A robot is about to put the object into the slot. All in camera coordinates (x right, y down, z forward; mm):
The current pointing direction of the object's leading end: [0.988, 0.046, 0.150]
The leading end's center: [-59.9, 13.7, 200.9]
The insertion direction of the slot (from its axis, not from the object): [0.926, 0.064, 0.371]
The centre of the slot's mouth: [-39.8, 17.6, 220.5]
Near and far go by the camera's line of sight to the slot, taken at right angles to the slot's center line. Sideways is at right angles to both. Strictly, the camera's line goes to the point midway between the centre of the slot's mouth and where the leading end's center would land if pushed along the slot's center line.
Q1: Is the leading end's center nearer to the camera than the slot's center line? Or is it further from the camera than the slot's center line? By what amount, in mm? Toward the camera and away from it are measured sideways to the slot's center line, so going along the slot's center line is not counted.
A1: 11 mm nearer

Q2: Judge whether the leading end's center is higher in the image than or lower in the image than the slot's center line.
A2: higher

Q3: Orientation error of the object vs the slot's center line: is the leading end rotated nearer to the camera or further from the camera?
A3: nearer
